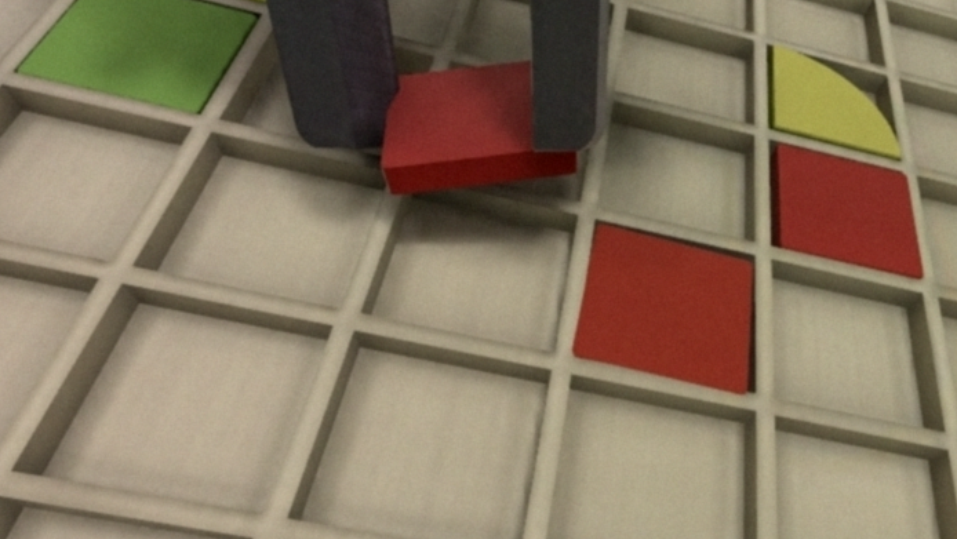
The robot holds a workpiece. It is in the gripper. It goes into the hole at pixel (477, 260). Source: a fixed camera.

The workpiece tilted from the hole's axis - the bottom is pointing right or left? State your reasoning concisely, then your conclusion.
Bottom at (481, 136)
10 mm back along its center line: (466, 52)
If it were straight, that would be at (480, 59)
The difference has a component of 14.2 px left
At about 7.83 px/mm, that's 14.2 / 7.83 = 1.8 mm
Its back end leans asin(1.8 / 10) = 10° that way, so its bottom points right
Answer: right
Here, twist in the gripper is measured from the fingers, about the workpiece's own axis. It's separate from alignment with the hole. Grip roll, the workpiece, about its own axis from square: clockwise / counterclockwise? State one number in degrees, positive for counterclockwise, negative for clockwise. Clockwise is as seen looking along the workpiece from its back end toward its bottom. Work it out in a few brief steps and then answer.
Across its bottom, its midline runs from (394, 146) to (567, 126)
Square in the fingers, that would run from (397, 136) to (567, 136)
So it's rolled about 13° counterclockwise
Answer: 13
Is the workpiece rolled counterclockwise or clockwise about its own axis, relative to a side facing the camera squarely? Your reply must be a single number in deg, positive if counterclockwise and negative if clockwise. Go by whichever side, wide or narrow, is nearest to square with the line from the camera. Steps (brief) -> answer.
Across its bottom, its midline runs from (394, 146) to (567, 126)
Square to the camera, that would run from (394, 148) to (566, 123)
So it's rolled about 3° clockwise
Answer: -3
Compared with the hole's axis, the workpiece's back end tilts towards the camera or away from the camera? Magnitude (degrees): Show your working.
If it were straight, the workpiece would be seen about 55° from end-on
It's seen about 65° from end-on
Its back end leans 65 - 55 = 10° away from the camera, so its bottom points towards the camera
Answer: away, 10°
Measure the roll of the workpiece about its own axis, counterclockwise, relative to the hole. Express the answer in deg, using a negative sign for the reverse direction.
14
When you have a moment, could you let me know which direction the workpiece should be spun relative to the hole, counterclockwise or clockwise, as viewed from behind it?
Clockwise
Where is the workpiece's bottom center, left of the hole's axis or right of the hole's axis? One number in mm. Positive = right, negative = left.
0.6
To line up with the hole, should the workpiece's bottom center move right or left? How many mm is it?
left, 0.6 mm
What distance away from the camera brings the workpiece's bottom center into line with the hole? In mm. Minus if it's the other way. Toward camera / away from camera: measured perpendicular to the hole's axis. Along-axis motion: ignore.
-17.9
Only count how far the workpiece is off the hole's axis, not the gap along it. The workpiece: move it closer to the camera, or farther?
Closer
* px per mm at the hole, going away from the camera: 5.3
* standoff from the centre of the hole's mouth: 5.7 mm
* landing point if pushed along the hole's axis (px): (481, 172)
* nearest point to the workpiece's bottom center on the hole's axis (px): (477, 227)
